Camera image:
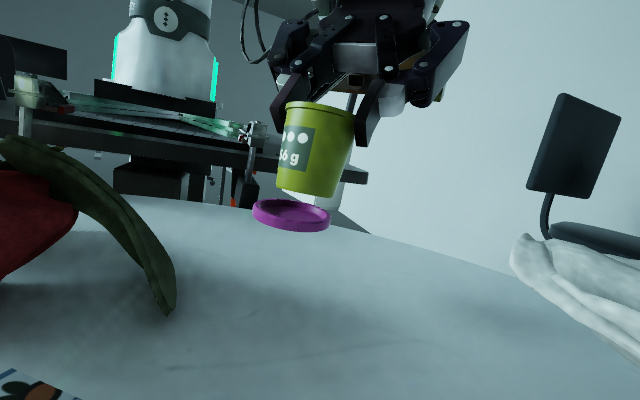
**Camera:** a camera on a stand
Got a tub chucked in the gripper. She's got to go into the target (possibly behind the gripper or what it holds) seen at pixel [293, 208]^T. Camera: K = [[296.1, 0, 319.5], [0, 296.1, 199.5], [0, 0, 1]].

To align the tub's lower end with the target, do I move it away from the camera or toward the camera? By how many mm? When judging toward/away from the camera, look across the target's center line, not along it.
Unclear from this view: probably between 7.0 mm toward and 4.0 mm away. I'd look again from closer, or from another side.
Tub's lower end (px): (304,192)
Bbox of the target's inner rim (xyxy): [260, 199, 325, 220]
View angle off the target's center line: 75°
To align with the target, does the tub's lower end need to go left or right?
Left
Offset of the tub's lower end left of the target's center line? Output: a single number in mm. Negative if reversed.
-5.2
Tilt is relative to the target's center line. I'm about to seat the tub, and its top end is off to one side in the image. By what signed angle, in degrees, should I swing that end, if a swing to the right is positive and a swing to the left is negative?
-2°
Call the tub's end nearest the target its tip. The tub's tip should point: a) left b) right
b
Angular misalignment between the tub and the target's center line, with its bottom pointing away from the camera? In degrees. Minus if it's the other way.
-8
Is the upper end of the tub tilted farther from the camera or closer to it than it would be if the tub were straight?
farther
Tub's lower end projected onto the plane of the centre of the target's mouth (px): (301,210)
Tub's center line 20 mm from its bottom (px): (311,160)
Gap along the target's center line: 12.3 mm
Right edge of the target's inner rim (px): (326,214)
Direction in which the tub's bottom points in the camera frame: [-0.20, 0.98, 0.08]
